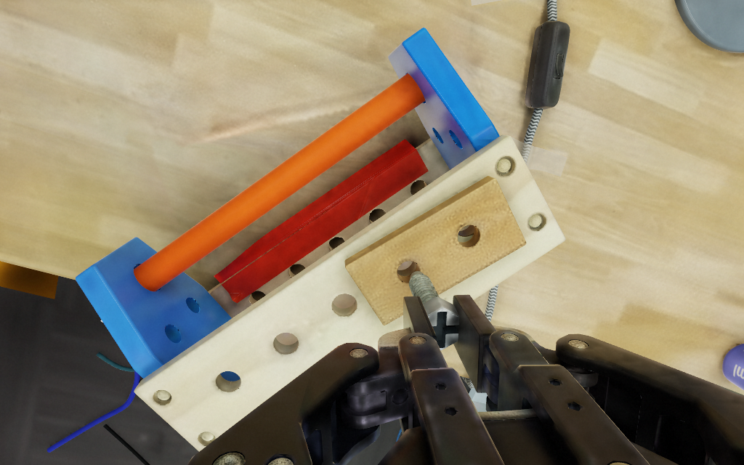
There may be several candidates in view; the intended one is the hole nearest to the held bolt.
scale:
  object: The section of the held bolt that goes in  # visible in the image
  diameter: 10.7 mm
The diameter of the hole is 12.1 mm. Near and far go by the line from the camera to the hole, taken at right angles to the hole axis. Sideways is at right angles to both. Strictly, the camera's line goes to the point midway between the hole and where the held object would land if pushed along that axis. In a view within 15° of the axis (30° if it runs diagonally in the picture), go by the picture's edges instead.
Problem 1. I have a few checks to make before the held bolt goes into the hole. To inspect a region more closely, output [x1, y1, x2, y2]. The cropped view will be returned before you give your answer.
[360, 250, 460, 350]
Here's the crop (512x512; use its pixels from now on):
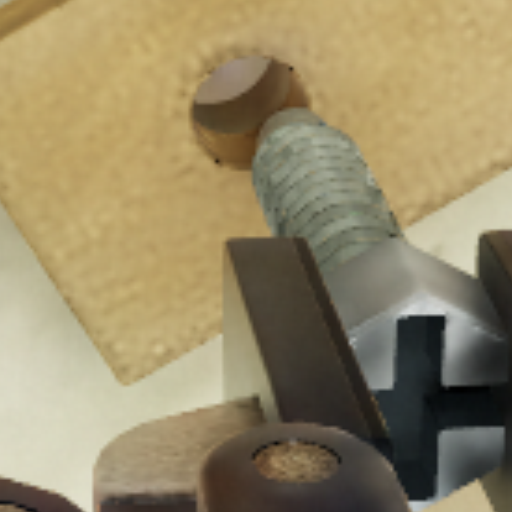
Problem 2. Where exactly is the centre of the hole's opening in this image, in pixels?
(250, 113)
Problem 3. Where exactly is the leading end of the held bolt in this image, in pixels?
(292, 139)
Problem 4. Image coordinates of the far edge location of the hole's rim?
(276, 160)
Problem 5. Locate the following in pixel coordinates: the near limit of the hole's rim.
(224, 64)
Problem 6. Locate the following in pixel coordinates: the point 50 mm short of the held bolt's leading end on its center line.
(412, 401)
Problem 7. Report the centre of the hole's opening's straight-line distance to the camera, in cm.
21.4 cm
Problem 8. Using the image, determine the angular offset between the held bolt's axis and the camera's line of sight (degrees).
26.4 degrees
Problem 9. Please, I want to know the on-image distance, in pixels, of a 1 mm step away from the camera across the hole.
8.9
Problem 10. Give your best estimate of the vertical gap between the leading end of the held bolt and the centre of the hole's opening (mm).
5.4 mm
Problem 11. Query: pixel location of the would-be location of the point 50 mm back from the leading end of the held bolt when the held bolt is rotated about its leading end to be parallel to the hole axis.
(429, 389)
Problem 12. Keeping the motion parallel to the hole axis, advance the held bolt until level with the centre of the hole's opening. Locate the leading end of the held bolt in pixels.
(281, 118)
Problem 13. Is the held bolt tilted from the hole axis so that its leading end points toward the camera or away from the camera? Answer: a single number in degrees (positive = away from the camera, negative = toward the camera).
-0.3
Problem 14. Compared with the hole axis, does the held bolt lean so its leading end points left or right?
Right
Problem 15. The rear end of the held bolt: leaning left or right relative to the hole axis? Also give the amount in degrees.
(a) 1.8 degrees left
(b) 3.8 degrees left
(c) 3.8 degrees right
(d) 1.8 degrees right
a
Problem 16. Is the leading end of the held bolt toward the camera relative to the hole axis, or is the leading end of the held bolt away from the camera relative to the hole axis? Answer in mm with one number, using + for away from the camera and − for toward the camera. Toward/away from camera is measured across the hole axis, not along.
2.2
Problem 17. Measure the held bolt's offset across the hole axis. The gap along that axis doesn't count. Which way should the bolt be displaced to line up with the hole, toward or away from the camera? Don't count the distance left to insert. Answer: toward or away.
toward
